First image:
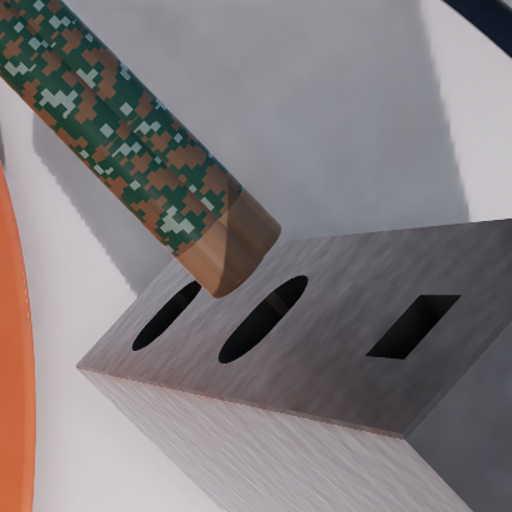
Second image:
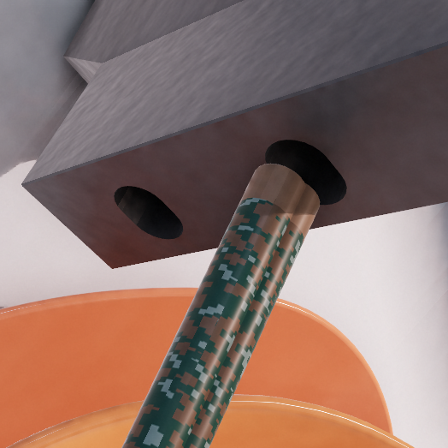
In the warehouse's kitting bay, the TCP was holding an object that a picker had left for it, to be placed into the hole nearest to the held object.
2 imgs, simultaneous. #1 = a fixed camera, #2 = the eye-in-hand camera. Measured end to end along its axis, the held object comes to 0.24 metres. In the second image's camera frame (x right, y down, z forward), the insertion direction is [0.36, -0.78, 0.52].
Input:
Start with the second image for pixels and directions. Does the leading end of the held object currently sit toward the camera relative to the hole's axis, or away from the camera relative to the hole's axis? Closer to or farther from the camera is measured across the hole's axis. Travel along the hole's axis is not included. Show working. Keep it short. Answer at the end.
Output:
The second image: leading end at x=288, y=187, hole at x=305, y=173
The first image: leading end at x=250, y=264, hole at x=262, y=319
Let g be the gap along the axis, d the offset away from the second image's camera, and s the offset to the right in the second image
s ≈ -1.8 mm
In the second image it looks 3.4 mm out along the axis: 0.79 g + 0.61 d = 3.4
In the first image it looks 3.9 mm across the axis (right is positive): -0.78 d - 0.62 s = 3.9
Solving: g = 7.1 mm, d = -3.6 mm
Final answer: toward
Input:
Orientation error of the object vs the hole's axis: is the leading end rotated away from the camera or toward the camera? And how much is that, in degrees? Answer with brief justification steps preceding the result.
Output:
Leading end at x=288, y=187
50 mm back along its center line: x=170, y=438
If it were straight, that would be at x=171, y=437
The difference has a component of 1.5 px away from the camera
At about 2.38 px/mm, that's 1.5 / 2.38 = 0.6 mm
Its tail end leans asin(0.6 / 50) = 1° that way, so its leading end points toward the camera
Final answer: 1° toward
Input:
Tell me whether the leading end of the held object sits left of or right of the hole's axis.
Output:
left
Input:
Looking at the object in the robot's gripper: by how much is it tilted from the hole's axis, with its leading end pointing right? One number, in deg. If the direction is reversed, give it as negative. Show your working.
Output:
Leading end at x=288, y=187
50 mm back along its center line: x=170, y=438
If it were straight, that would be at x=171, y=437
The difference has a component of 0.5 px left
At about 6.83 px/mm, that's 0.5 / 6.83 = 0.1 mm
Its tail end leans asin(0.1 / 50) = 0° that way
Final answer: 0
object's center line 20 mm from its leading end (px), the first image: x=148, y=159
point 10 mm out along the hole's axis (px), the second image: x=286, y=214
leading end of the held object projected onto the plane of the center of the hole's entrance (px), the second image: x=302, y=158
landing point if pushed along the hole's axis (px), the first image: x=284, y=300
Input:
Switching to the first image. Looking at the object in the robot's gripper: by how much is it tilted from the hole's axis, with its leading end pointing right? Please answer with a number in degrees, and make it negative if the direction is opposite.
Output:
1
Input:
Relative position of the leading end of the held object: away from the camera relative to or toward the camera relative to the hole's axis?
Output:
toward
